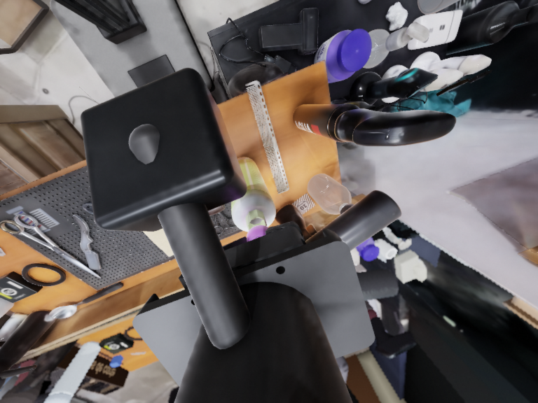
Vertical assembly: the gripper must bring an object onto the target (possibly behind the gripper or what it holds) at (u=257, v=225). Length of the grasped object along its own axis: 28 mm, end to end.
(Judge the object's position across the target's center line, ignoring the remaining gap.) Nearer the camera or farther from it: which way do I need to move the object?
Nearer the camera.
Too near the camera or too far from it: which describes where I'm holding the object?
Too far from it.
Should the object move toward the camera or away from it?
toward
